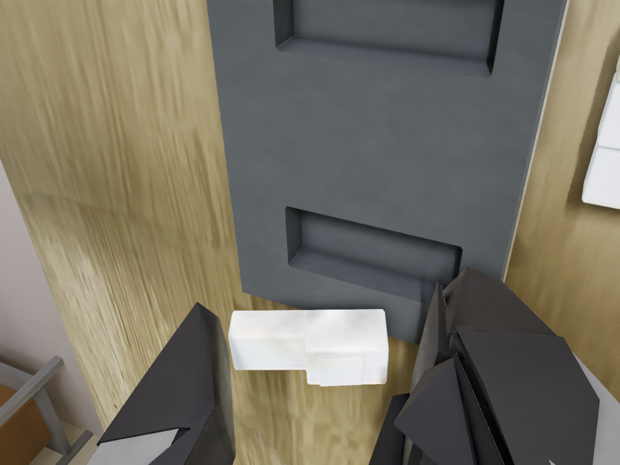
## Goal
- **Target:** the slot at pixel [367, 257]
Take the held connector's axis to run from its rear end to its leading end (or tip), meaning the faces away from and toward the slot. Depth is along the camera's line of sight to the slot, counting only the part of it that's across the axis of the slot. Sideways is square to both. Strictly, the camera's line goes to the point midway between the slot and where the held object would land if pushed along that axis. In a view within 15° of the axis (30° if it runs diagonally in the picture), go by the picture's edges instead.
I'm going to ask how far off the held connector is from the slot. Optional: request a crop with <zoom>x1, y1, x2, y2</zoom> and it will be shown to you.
<zoom>170, 105, 530, 465</zoom>
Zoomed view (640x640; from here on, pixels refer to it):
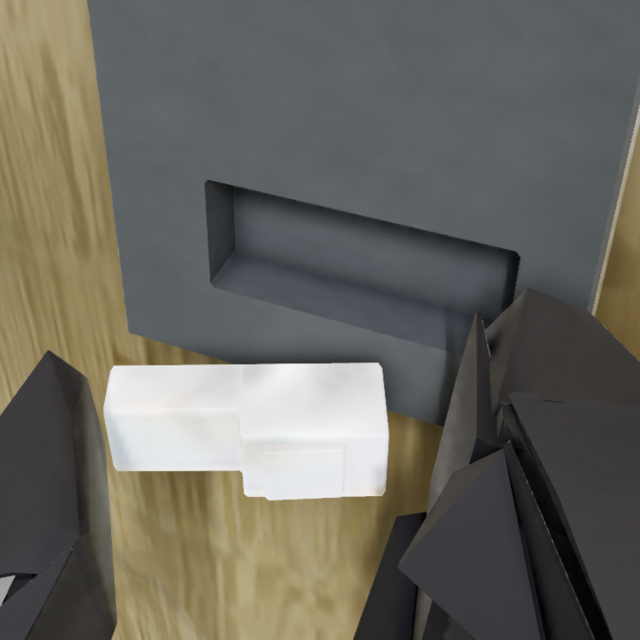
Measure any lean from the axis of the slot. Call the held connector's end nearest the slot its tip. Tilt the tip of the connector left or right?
Right
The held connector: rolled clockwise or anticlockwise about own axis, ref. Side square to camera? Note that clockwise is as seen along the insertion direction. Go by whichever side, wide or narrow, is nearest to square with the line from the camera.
Anticlockwise
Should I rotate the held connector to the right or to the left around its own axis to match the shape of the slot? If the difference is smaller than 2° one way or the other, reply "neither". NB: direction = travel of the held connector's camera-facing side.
neither
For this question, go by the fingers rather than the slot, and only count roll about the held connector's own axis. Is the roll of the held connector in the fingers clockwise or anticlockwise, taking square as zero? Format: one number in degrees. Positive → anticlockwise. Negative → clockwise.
1
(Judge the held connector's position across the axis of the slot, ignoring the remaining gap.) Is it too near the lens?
No
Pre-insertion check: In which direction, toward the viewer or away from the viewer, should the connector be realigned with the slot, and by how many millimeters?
Toward the viewer, 14 mm
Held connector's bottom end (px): x=247, y=393
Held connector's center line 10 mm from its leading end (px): x=244, y=476
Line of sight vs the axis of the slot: 42°
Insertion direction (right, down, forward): [0.41, -0.54, 0.73]
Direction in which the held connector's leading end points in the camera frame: [0.03, -0.62, 0.79]
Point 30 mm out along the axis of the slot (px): x=210, y=509
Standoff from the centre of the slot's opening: 8 mm
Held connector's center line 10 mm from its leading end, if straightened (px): x=201, y=466
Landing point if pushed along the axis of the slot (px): x=278, y=343
